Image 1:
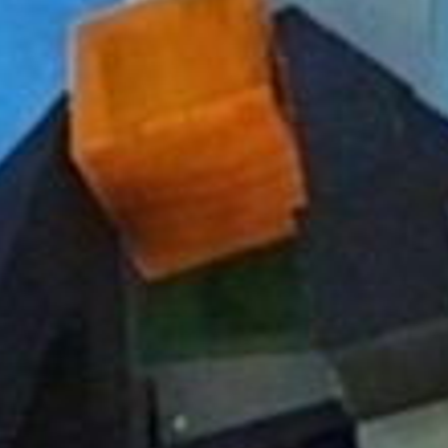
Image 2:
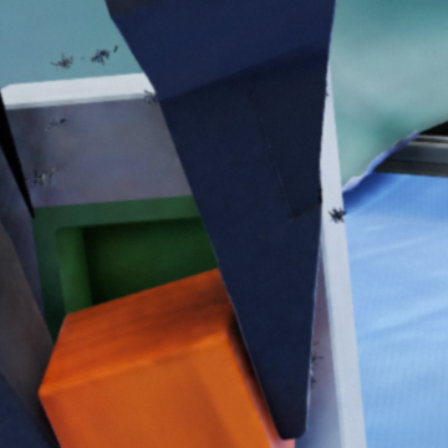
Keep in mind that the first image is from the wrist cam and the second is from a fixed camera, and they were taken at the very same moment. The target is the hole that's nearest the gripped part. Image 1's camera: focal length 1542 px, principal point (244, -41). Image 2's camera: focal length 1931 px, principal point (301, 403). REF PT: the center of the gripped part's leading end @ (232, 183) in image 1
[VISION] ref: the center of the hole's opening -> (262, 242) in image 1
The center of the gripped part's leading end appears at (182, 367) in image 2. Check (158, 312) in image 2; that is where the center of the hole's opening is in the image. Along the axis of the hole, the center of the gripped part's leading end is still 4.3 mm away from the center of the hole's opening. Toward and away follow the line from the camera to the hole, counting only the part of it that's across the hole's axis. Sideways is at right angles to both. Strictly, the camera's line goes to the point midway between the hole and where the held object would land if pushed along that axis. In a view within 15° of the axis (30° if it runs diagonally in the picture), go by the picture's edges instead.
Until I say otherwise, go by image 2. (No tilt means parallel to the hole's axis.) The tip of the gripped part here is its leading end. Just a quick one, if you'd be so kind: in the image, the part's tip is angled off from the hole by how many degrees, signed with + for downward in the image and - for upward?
-9°

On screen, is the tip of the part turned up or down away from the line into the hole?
up

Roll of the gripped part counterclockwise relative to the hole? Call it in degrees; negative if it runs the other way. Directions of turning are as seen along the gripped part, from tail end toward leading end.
+12

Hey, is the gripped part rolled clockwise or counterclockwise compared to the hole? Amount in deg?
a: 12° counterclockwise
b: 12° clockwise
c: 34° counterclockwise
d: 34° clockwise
a

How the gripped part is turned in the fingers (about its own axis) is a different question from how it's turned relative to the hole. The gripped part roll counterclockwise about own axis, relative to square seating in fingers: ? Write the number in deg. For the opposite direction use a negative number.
+1

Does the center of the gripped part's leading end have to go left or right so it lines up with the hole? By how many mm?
Left, 4.1 mm

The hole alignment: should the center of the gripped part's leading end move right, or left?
Left

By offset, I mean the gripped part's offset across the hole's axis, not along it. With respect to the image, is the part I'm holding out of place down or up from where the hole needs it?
down

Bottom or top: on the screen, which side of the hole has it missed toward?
bottom
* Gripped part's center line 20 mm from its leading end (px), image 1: (177, 78)
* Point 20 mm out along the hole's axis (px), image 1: (219, 160)
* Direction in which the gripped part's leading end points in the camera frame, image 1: [0.33, 0.74, 0.59]
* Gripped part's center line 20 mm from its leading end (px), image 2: (168, 433)
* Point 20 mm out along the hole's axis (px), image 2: (127, 351)
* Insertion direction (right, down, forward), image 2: [0.13, -0.29, 0.95]
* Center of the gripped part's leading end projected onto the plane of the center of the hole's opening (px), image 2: (187, 358)
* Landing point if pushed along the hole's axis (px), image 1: (240, 200)

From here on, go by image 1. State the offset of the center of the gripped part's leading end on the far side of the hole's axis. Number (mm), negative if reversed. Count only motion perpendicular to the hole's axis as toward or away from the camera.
+7.7

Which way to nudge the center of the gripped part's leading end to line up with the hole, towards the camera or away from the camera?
Towards
